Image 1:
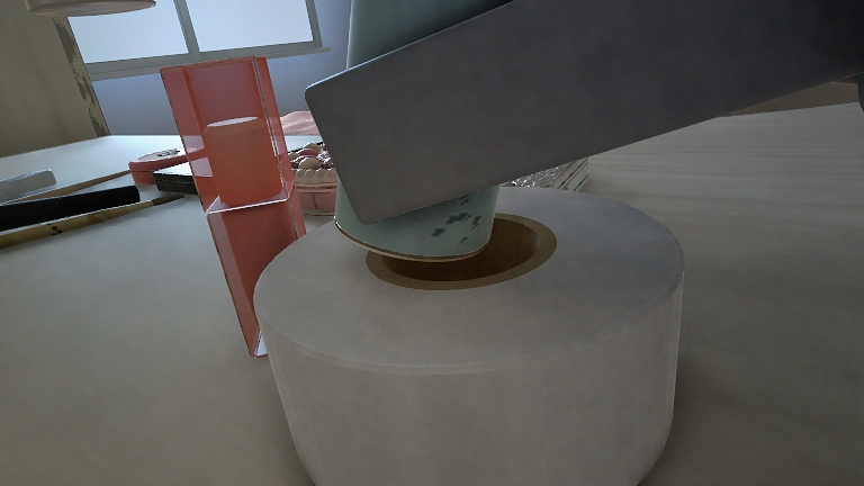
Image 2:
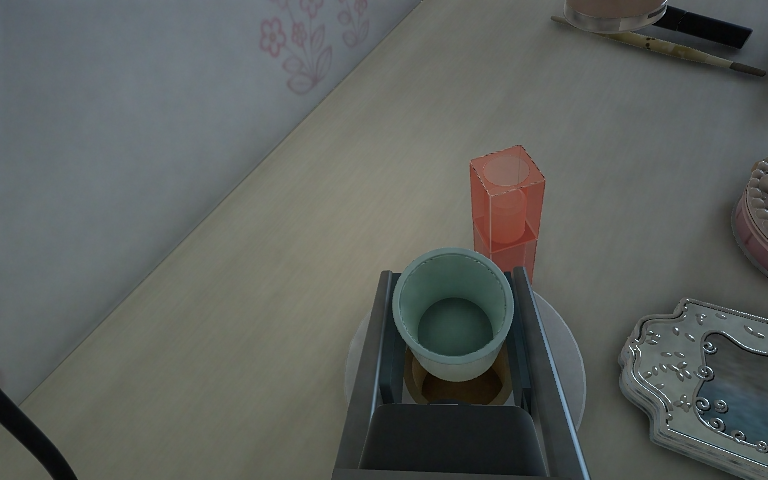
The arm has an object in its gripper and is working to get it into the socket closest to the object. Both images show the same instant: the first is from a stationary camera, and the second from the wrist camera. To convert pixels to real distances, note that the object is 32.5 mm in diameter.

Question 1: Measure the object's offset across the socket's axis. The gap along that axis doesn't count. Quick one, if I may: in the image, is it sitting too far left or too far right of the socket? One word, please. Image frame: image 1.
left
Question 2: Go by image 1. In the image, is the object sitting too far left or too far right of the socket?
Left
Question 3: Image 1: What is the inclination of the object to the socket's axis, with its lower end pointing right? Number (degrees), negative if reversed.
-16
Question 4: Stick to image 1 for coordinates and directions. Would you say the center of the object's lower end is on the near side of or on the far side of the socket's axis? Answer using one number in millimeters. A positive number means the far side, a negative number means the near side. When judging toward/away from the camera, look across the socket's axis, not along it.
1
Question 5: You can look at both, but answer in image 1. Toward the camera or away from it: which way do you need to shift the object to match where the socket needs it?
Toward
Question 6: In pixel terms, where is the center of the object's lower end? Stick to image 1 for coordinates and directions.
x=412, y=230
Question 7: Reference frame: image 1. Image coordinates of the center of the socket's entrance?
x=459, y=244
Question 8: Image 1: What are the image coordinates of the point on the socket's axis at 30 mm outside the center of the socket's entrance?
x=443, y=99
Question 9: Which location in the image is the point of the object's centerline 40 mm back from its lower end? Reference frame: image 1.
x=441, y=25
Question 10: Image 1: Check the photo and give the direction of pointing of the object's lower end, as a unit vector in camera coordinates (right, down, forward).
[-0.15, 0.92, 0.37]
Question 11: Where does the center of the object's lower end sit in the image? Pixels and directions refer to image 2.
x=454, y=335
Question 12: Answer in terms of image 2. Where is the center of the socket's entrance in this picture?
x=458, y=365
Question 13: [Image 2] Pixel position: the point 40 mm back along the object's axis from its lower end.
x=452, y=309
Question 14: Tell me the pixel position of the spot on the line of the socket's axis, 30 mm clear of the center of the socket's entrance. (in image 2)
x=452, y=326
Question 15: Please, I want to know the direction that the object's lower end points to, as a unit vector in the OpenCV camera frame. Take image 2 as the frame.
[0.16, 0.38, 0.91]
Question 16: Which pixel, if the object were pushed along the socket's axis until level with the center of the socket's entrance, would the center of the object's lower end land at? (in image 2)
x=455, y=340
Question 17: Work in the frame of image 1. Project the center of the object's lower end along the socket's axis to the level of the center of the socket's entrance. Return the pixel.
x=414, y=249
